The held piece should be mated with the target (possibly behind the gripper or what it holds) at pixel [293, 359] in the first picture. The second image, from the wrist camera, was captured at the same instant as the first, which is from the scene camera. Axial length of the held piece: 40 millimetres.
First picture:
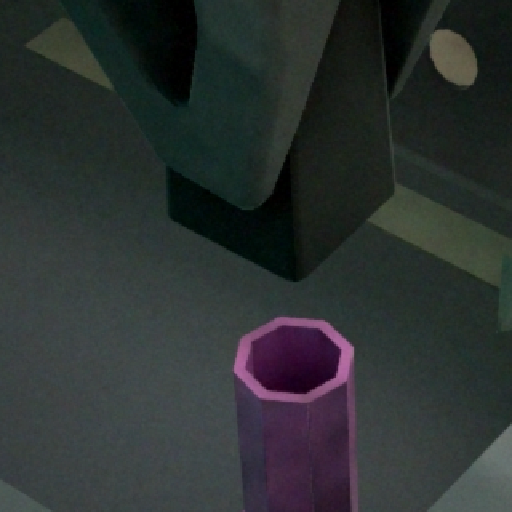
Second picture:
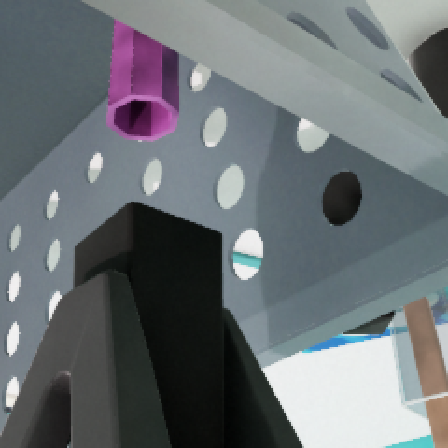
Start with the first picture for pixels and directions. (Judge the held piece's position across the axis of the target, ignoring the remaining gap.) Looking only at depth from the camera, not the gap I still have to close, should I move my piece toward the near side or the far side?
Toward the far side.
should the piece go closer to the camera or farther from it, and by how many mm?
farther from the camera, 1.6 mm
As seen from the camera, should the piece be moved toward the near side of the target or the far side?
far
